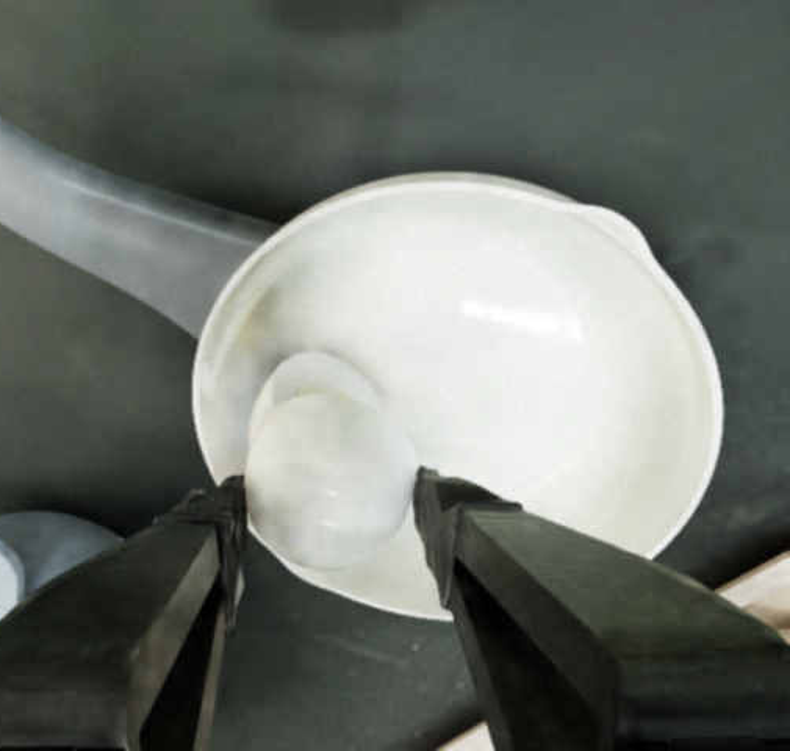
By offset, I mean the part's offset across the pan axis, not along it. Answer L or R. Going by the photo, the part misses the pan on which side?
L
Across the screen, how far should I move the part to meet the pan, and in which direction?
19.9 mm to the right
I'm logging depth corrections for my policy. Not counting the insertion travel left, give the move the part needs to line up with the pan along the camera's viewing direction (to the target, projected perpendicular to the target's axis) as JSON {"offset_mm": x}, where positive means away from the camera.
{"offset_mm": -6.6}
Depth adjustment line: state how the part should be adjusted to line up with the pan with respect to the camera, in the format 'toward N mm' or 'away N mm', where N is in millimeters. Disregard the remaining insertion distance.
toward 6.6 mm
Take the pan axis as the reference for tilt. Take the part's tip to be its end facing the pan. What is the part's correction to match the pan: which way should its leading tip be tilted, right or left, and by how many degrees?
Right, 2 degrees
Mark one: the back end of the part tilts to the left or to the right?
right
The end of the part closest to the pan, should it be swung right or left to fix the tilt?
It should be swung right.
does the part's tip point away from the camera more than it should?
no
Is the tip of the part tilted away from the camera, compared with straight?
No
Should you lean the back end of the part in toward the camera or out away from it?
toward
